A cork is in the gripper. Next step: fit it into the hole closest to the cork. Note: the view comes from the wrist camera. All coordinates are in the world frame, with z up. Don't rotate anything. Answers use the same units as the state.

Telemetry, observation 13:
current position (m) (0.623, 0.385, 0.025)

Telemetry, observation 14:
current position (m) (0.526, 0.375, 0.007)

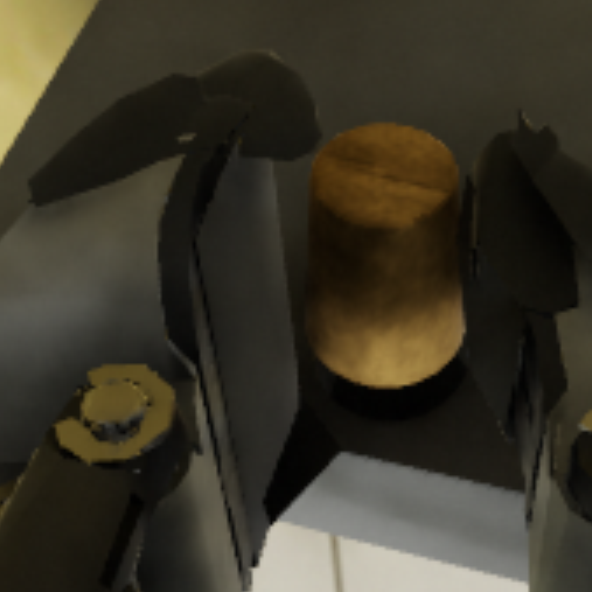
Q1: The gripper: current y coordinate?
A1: 0.375 m
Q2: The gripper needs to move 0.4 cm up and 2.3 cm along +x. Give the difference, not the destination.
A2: (0.023, 0.000, 0.004)
